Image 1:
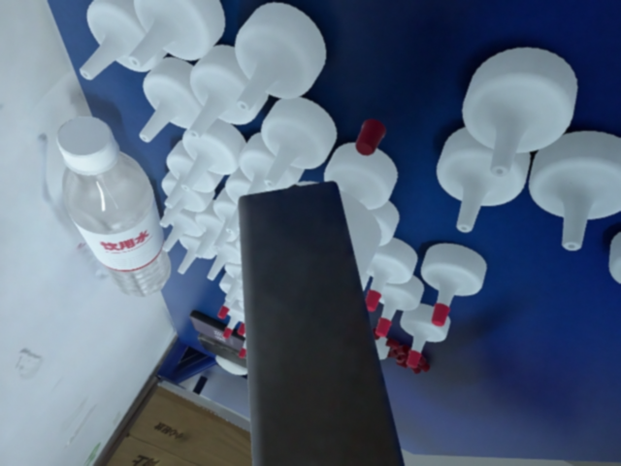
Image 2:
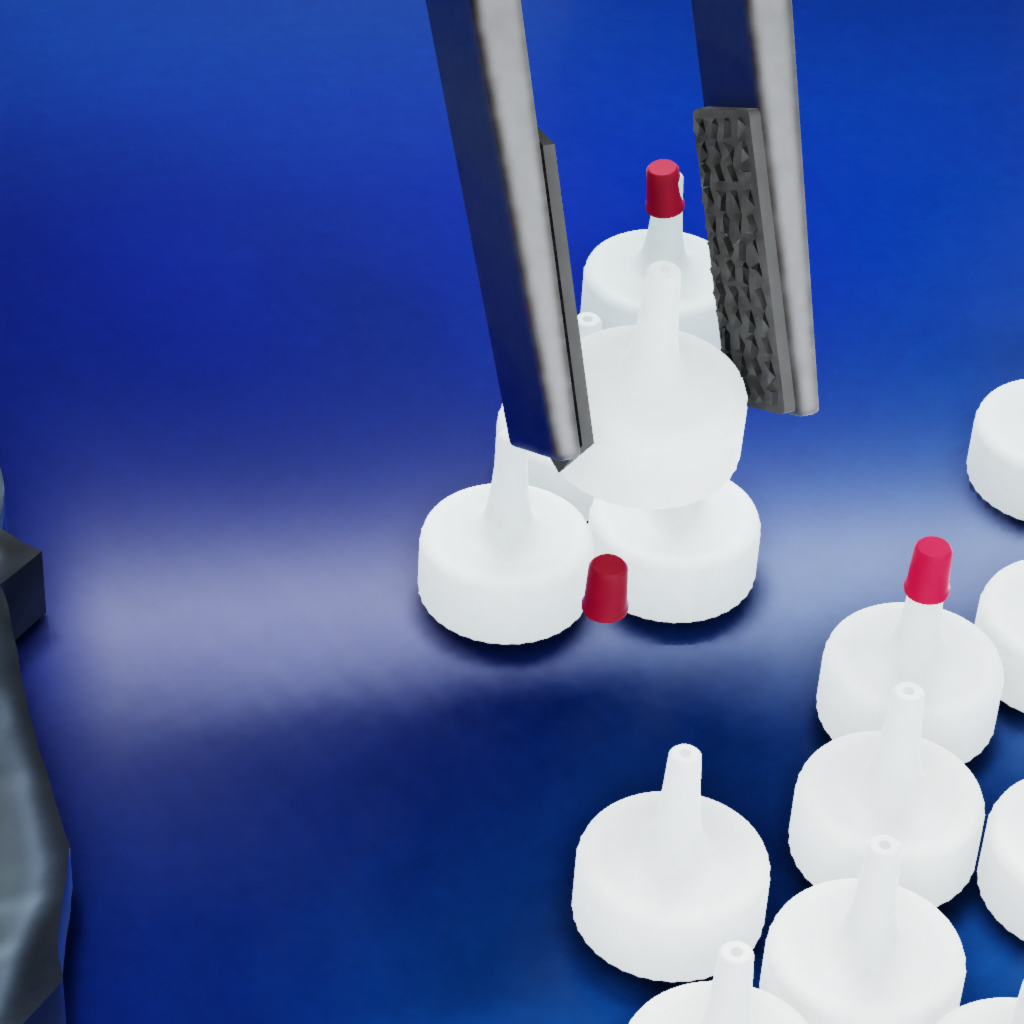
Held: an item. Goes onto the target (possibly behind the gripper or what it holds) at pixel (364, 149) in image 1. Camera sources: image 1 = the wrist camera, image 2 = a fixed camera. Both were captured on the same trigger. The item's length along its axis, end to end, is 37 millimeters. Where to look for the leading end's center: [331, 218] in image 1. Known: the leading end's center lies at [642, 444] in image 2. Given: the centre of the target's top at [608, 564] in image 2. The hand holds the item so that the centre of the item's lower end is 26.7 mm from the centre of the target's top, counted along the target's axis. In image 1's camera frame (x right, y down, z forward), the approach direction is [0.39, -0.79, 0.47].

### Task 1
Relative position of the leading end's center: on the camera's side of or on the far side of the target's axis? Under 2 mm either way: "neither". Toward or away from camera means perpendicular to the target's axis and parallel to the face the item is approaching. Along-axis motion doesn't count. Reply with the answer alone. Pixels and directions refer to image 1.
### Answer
Far side

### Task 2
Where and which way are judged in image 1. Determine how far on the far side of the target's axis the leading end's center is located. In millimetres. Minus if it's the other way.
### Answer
4.0
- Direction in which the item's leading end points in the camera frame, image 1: [0.44, -0.78, 0.45]
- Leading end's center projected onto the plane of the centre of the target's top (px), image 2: [631, 564]
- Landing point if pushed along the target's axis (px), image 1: [361, 156]
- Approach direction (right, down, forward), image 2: [-0.04, 0.77, 0.64]
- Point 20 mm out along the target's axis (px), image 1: [342, 195]

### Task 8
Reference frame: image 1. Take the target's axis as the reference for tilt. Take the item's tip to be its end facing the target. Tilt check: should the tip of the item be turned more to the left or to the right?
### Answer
left

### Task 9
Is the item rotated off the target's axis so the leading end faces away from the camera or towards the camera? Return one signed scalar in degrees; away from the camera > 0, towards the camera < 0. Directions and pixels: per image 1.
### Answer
-1

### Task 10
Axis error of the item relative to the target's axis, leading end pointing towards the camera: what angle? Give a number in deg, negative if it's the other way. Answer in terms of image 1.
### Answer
1
